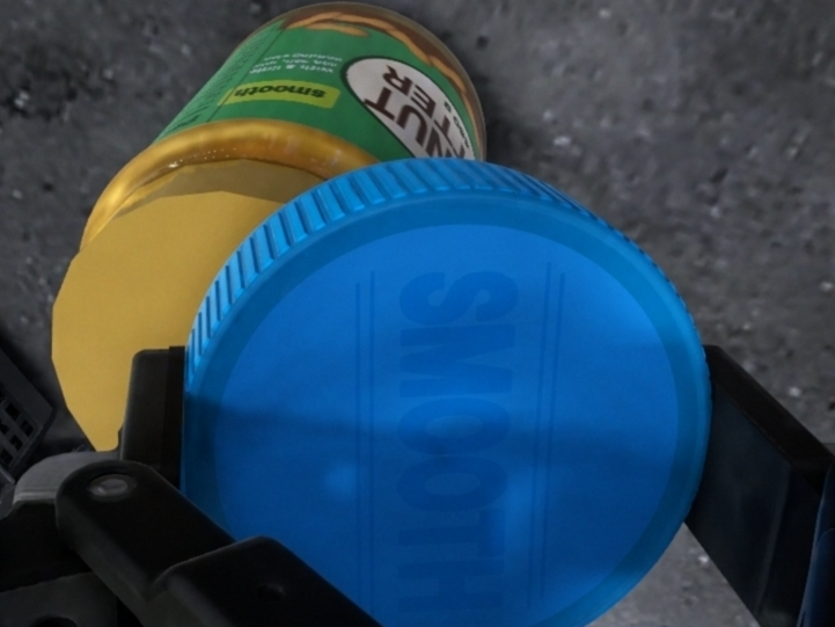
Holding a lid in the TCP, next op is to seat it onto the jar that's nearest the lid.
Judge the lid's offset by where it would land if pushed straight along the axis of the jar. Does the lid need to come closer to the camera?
No.
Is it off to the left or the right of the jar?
right
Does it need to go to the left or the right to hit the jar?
left
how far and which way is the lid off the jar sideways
29.3 mm right
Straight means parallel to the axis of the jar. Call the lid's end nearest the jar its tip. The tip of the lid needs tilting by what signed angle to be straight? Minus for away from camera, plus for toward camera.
+14°
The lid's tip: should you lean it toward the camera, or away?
toward
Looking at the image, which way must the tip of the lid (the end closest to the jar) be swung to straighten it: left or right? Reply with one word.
right
